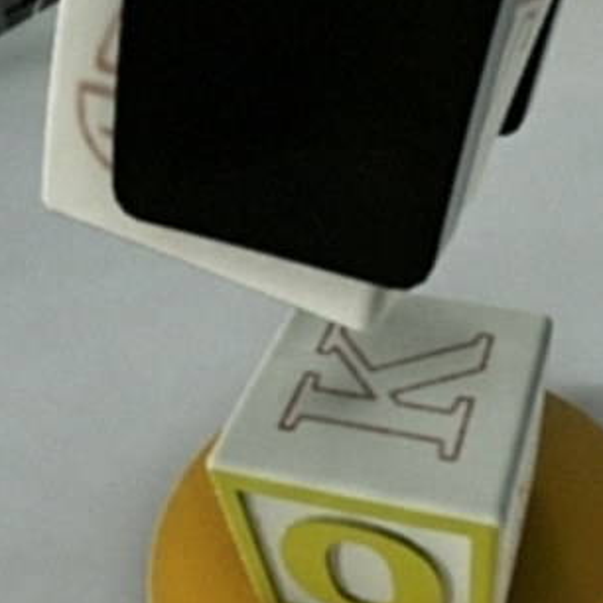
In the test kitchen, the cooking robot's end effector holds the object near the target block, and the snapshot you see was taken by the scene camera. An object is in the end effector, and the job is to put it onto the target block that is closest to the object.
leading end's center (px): [275, 202]
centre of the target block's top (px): [390, 379]
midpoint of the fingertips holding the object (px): [370, 157]
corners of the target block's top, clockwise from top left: [308, 272], [556, 310], [505, 526], [199, 464]
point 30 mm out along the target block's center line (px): [376, 114]
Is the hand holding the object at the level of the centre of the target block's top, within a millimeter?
no
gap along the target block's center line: 20.5 mm
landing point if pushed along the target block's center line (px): [301, 366]
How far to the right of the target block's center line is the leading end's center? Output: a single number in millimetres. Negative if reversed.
-9.1
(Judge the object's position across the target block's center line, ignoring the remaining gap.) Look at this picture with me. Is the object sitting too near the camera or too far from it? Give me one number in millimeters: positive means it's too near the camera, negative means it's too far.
-3.8 mm
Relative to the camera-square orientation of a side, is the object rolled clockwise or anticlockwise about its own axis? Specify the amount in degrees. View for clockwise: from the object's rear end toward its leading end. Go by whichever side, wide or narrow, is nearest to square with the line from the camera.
clockwise, 21.5°
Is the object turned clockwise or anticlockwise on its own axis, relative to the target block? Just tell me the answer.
clockwise
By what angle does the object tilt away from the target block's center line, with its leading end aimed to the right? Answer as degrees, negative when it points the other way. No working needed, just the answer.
-18.1
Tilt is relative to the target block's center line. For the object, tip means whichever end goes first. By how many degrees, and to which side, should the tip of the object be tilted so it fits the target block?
18.1° to the right
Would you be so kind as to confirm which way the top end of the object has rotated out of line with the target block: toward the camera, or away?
Away
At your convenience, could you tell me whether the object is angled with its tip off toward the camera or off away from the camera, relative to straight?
Toward
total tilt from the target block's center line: 18.8°
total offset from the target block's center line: 9.8 mm
